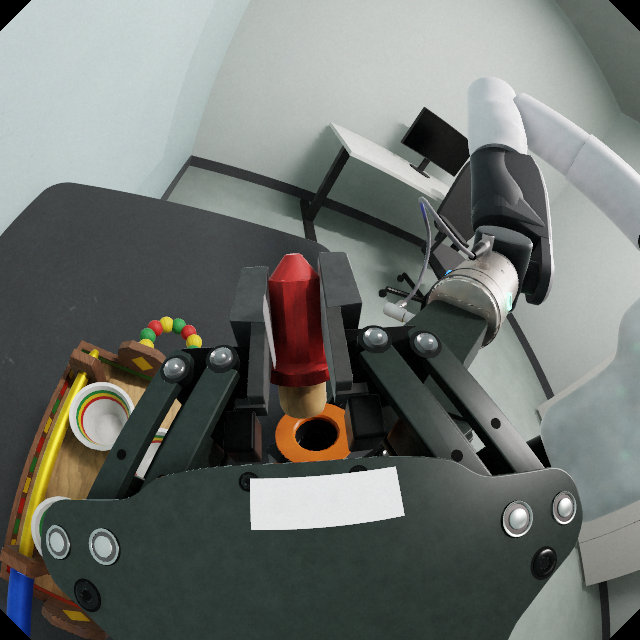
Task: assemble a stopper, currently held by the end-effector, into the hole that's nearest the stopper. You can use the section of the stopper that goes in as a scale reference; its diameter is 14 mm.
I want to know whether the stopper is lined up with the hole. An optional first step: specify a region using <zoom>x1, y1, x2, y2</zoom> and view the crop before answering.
<zoom>160, 290, 480, 610</zoom>
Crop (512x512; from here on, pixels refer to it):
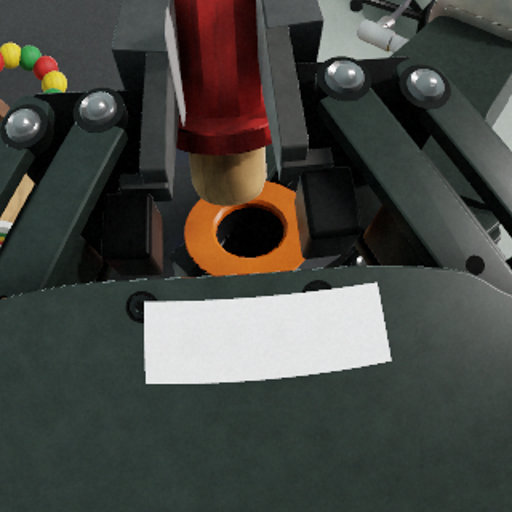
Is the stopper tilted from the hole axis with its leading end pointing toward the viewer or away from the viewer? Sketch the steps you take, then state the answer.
If it were straight, the stopper would be seen about 41° from end-on
It's seen about 56° from end-on
Its tail end leans 56 - 41 = 15° away from the viewer, so its leading end points toward the viewer
Final answer: toward
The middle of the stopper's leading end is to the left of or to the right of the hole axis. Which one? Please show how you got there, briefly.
Leading end at (229, 188), hole at (249, 227)
Gap along the axis ≈ 13.3 mm
Pushed straight in, it lands at (234, 228)
Its miss has a component of 14.8 px to the left
Scale that way ≈ 4.77 px/mm
Offset = 14.8 / 4.77 = 3.1 mm
Final answer: left
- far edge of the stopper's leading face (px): (228, 169)
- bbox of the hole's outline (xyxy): [214, 201, 284, 256]
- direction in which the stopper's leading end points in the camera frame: [0.04, 0.95, 0.29]
